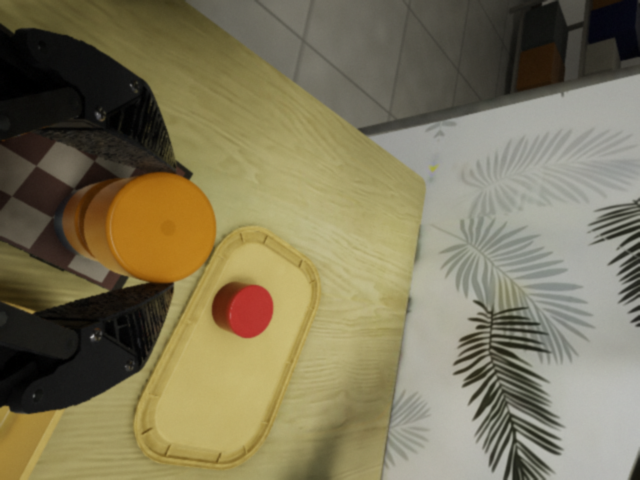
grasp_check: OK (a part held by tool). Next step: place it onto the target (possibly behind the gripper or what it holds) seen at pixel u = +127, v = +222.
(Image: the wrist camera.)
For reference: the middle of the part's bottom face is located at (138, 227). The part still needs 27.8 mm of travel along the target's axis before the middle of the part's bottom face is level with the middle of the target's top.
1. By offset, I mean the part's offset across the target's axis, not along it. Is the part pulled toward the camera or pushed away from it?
pulled
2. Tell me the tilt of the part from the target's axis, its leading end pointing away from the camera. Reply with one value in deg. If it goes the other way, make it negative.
-2
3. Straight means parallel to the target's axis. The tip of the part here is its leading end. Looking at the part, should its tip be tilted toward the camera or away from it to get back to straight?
away
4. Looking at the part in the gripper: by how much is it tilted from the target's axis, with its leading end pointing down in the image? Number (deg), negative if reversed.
0
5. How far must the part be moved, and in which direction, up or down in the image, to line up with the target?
2.7 mm up
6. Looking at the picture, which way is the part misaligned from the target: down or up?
Down
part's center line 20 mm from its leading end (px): (153, 227)
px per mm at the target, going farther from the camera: 1.8
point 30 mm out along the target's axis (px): (145, 222)
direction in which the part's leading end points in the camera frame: [-0.72, -0.03, 0.69]
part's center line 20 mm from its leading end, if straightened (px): (152, 228)
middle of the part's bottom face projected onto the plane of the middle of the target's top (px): (122, 227)
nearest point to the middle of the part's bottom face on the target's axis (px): (143, 222)
